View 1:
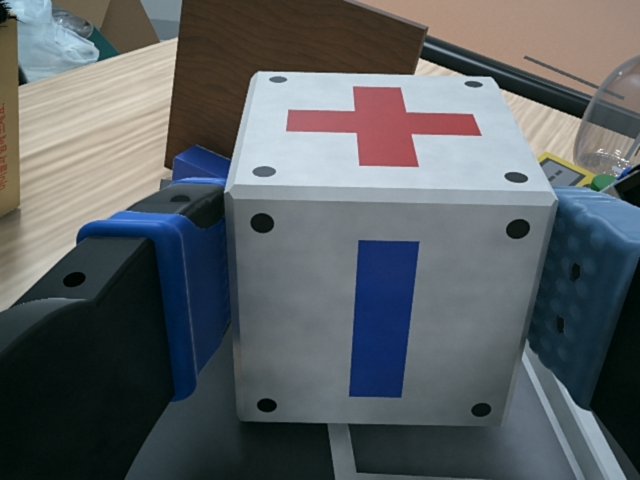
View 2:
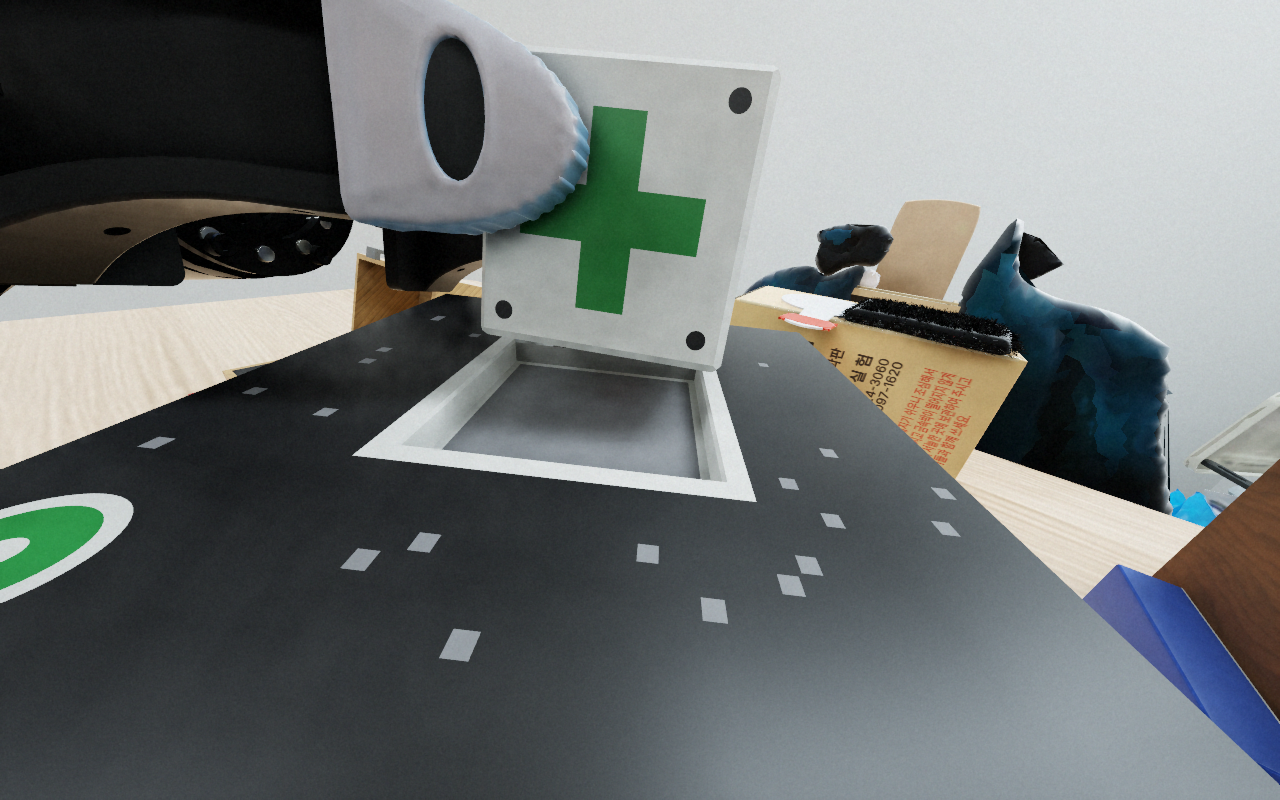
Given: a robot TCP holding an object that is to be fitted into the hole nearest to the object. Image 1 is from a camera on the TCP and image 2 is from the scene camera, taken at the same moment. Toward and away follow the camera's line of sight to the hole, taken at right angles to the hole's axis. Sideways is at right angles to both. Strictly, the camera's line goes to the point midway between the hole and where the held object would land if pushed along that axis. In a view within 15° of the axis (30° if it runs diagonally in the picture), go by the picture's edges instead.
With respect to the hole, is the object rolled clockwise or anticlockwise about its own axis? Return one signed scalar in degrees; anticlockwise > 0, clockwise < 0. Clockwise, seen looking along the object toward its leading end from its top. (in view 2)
-7
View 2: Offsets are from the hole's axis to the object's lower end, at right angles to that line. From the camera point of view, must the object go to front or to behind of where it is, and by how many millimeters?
To front, 19.3 mm
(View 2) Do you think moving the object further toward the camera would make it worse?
No
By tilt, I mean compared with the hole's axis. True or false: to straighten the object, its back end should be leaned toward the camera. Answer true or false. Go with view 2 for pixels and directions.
true
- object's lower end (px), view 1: (366, 339)
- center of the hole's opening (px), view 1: (453, 377)
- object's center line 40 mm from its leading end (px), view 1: (379, 164)
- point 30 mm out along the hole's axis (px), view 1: (504, 264)
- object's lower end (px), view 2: (619, 339)
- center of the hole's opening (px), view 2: (589, 390)
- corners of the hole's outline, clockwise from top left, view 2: (397, 442), (514, 339), (698, 360), (724, 480)
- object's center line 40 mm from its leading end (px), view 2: (642, 160)
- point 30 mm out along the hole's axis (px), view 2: (595, 235)
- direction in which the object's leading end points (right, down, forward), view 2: [-0.14, 0.95, 0.29]
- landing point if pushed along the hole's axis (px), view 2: (618, 358)
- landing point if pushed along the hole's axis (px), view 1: (360, 357)
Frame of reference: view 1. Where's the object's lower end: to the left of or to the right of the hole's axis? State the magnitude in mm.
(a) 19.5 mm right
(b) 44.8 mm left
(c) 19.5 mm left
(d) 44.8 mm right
c
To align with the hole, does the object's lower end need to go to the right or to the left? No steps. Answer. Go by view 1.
right
